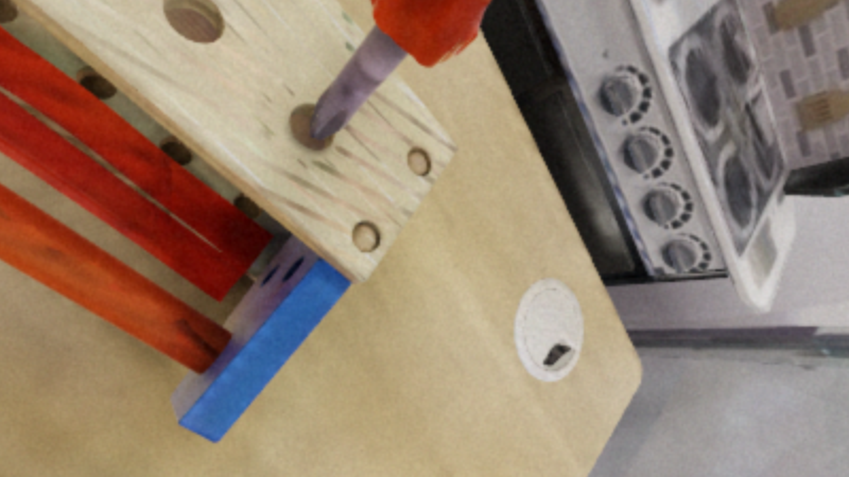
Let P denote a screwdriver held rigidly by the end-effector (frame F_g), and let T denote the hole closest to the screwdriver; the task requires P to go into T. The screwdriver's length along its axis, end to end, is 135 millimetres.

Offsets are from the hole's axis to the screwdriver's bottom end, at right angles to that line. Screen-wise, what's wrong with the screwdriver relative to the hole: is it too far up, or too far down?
It's too far down on the screen.
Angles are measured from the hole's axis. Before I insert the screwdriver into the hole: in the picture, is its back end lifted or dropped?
Lifted
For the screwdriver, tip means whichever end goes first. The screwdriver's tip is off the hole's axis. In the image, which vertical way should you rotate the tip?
Up
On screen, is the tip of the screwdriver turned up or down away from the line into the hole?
down
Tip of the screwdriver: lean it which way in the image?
Right
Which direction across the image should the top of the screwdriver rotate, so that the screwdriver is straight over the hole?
Left
